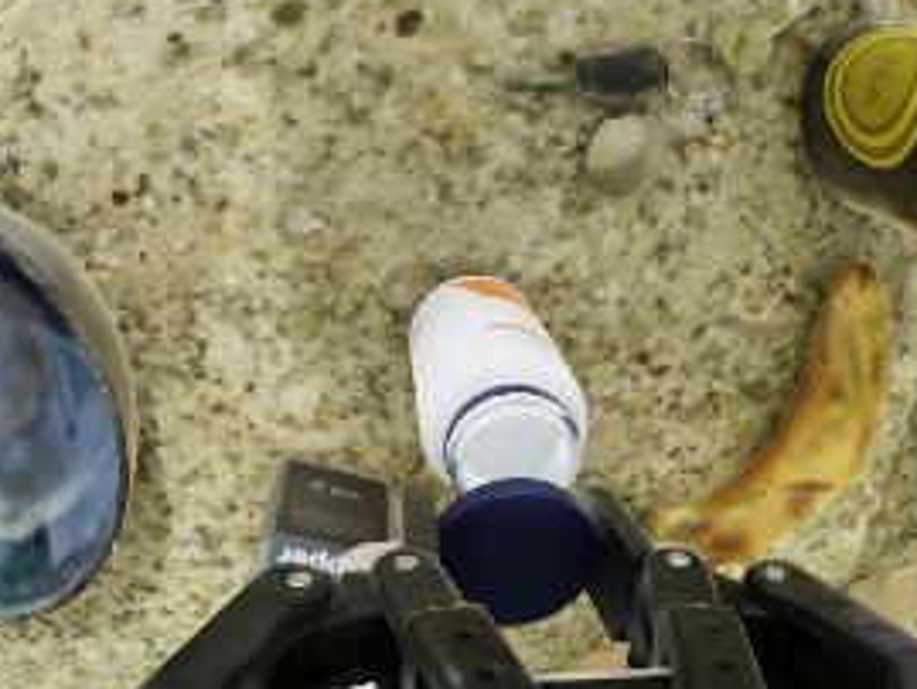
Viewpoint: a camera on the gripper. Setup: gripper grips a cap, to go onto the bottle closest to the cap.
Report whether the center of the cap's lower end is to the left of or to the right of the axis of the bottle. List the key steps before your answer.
Leading end at (511, 548), bottle at (518, 468)
Gap along the axis ≈ 35.2 mm
Pushed straight on, it lands at (490, 468)
Its miss has a component of 26.7 px to the left
Scale that way ≈ 3.73 px/mm
Offset = 26.7 / 3.73 = 7.2 mm
=> left

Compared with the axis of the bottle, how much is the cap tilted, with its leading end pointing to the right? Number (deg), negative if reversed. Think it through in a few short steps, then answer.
Leading end at (511, 548)
10 mm back along its center line: (517, 577)
If it were straight, that would be at (518, 576)
The difference has a component of 0.5 px to the left
At about 4.63 px/mm, that's 0.5 / 4.63 = 0.1 mm
Its back end leans asin(0.1 / 10) = 1° that way, so its leading end points to the right
=> 1

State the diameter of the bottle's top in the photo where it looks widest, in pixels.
123

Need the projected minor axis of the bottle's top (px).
103

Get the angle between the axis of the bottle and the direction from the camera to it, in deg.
33

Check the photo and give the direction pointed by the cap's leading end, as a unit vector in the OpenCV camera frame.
[-0.04, -0.57, 0.82]

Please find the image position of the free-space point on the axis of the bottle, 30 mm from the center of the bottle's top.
(539, 534)
